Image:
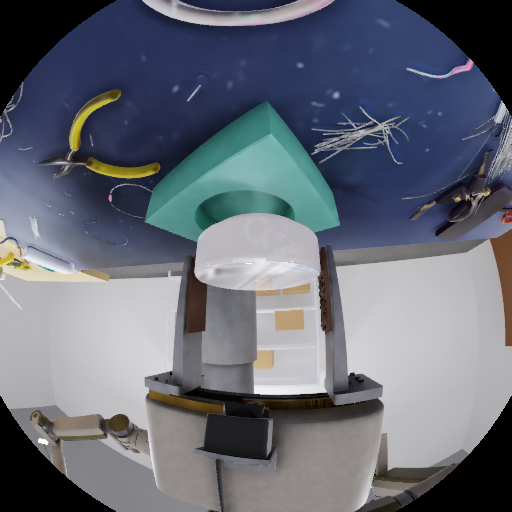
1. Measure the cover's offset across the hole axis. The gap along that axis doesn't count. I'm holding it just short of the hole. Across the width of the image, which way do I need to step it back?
To the left.
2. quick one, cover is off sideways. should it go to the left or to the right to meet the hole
to the left
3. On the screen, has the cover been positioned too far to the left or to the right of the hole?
It has been positioned too far to the right.
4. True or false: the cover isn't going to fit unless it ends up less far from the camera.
False
